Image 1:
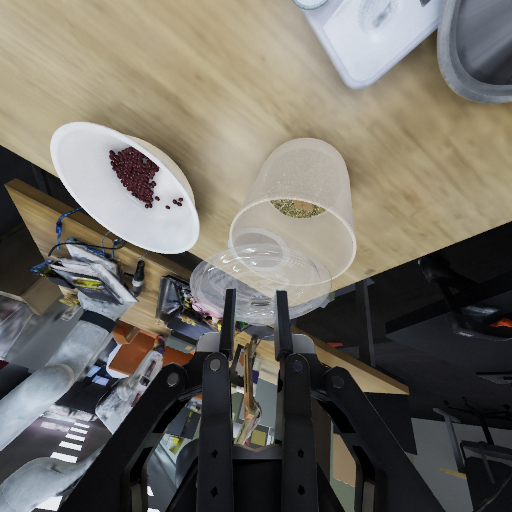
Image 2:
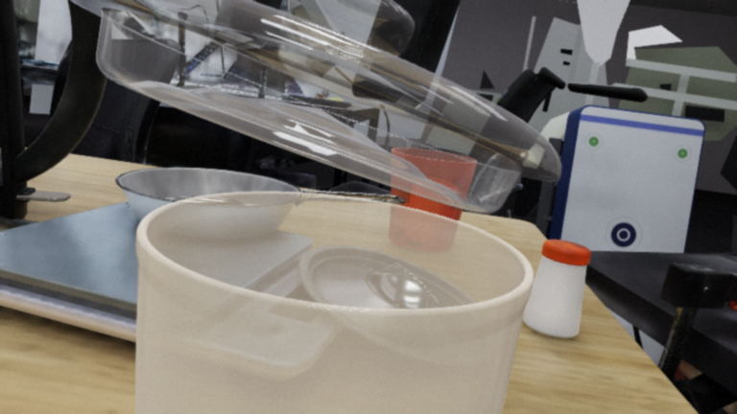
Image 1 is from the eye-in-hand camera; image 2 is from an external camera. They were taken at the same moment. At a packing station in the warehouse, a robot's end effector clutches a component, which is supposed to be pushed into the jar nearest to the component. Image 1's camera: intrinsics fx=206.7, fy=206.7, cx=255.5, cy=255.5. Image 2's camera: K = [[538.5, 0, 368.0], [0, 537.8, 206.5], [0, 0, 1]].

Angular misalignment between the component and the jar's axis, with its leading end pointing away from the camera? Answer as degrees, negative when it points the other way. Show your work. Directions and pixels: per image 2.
If it were straight, the component would be seen about 83° from end-on
It's seen about 88° from end-on
Its rear end leans 88 - 83 = 5° further from the camera, so its leading end points nearer to the camera
=> -5

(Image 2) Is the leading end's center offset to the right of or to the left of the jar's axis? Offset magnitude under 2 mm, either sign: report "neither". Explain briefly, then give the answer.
Leading end at x=306, y=148, jar at x=341, y=233
Gap along the axis ≈ 20.9 mm
Pushed straight in, it lands at x=296, y=249
Its miss has a component of 42.9 px to the left
Scale that way ≈ 4.56 px/mm
Offset = 42.9 / 4.56 = 9.4 mm
=> left

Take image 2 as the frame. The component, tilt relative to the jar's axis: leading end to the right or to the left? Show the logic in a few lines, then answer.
Leading end at x=306, y=148
20 mm back along its center line: x=341, y=50
If it were straight, that would be at x=317, y=42
The difference has a component of 24.0 px to the right
At about 5.28 px/mm, that's 24.0 / 5.28 = 4.5 mm
Its rear end leans asin(4.5 / 20) = 13° that way, so its leading end points to the left
=> left

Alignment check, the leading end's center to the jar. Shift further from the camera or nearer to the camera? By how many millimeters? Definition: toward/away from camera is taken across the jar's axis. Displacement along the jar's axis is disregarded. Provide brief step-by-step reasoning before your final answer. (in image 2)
Image 2: leading end at x=306, y=148, jar at x=341, y=233
Image 1: leading end at x=260, y=278, jar at x=288, y=250
Let g be the gap along the axis, d the offset away from image 2's camera, and s the offset to the right in image 2
s ≈ -9.4 mm
In image 2 it looks 15.8 mm out along the axis: 0.96 g + 0.27 d + 0.01 s = 15.8
In image 1 it looks 23.0 mm out along the axis: 0.74 g - 0.62 d + 0.26 s = 23.0
Solving: g = 21.0 mm, d = -15.9 mm
=> further, 15.9 mm

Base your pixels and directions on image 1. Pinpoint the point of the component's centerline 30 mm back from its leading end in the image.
x=260, y=319

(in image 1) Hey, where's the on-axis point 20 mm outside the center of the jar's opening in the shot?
x=283, y=272

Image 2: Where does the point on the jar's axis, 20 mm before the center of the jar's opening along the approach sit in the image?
x=351, y=149

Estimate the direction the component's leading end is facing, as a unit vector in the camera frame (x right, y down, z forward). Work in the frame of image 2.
[-0.34, 0.93, 0.10]

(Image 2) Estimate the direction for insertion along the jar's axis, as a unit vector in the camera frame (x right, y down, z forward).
[-0.13, 0.97, 0.21]

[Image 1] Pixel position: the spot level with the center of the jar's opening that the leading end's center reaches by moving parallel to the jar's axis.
x=266, y=256
